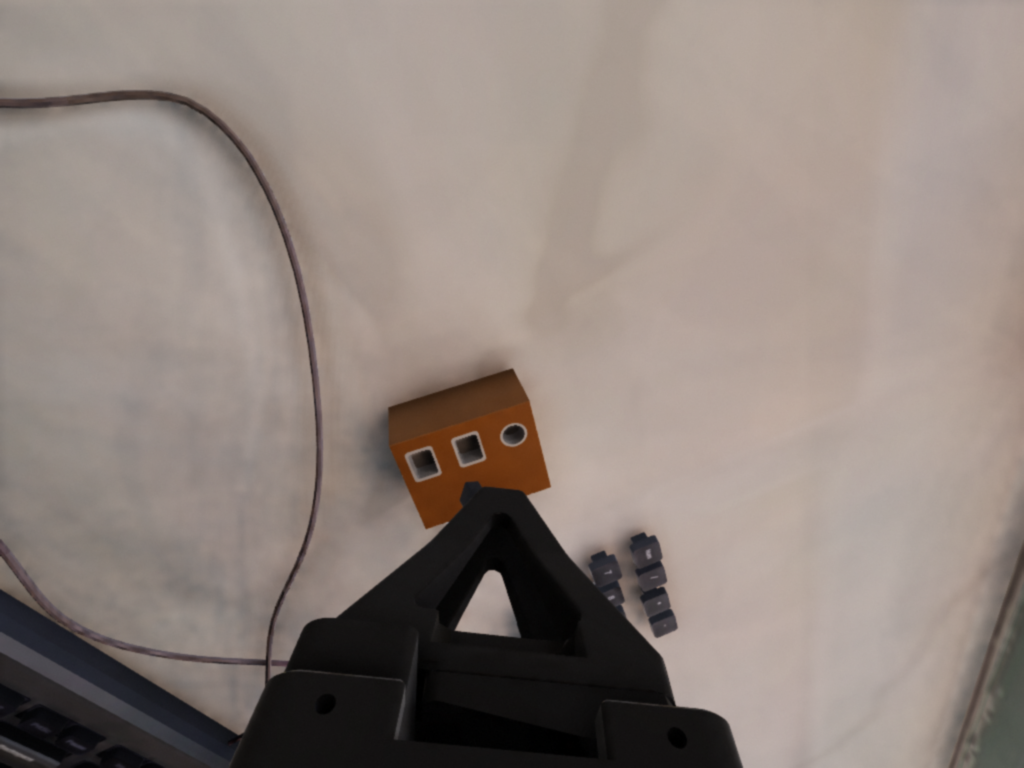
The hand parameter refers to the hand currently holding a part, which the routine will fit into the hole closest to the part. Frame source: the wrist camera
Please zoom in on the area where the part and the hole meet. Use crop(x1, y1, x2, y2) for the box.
crop(410, 400, 510, 500)
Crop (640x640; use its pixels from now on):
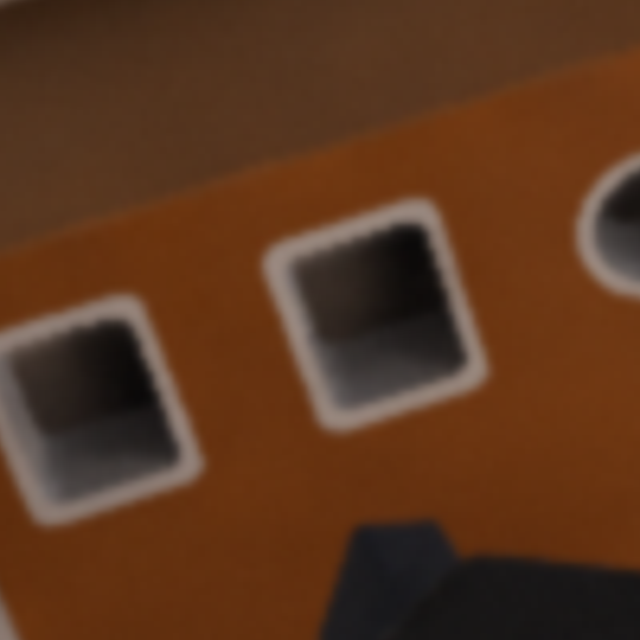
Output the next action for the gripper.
Swing the part's rear end 13° to the left and 6° nearer to the camera, pivoting on its leading end. Roll it 31° anticlockwise, as seen from its rear end. Shift the part 3 mm to the right and 3 mm nearer to the camera. Then push it straight in.
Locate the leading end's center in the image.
[378, 585]
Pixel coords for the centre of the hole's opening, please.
[377, 317]
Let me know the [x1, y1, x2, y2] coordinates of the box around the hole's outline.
[280, 216, 471, 415]
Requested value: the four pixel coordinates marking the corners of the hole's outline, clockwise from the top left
[280, 262], [421, 216], [471, 370], [334, 415]
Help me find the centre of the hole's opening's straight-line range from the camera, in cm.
19.5 cm
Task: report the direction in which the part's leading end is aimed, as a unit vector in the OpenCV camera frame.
[-0.45, -0.48, 0.76]
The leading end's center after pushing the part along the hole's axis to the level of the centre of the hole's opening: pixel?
[329, 370]
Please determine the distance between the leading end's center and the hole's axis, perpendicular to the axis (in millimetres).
5
